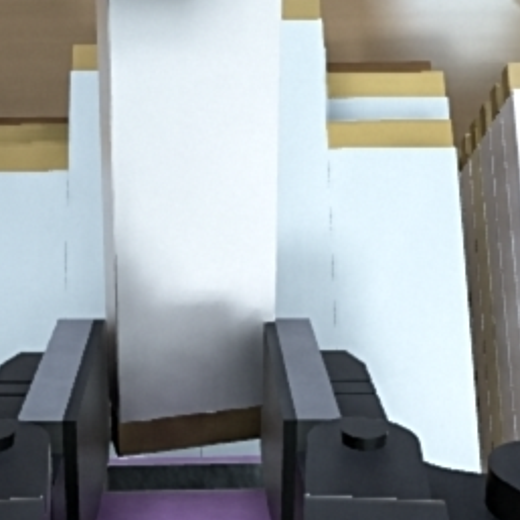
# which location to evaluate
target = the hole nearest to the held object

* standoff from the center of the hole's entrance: 5.4 mm
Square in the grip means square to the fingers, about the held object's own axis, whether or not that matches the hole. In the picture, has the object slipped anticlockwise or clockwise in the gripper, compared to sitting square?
anticlockwise
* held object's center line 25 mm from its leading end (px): [189, 281]
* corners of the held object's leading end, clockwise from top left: [111, 443], [258, 424], [268, 438], [117, 458]
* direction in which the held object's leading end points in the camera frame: [-0.01, 0.95, 0.31]
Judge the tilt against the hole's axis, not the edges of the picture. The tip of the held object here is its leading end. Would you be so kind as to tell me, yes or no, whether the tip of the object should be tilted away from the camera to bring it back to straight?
No
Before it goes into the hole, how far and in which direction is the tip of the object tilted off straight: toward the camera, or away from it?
13° away from the camera
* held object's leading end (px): [190, 441]
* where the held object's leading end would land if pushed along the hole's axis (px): [191, 476]
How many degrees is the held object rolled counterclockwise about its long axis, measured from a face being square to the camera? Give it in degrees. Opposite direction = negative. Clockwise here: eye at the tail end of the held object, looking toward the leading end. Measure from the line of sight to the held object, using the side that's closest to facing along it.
14
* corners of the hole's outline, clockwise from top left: [107, 465], [278, 462], [283, 488], [98, 491]
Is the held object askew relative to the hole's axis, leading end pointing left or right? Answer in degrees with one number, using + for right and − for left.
-1
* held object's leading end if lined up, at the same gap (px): [191, 440]
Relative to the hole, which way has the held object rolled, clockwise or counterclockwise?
counterclockwise
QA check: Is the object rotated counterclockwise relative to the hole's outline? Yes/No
Yes
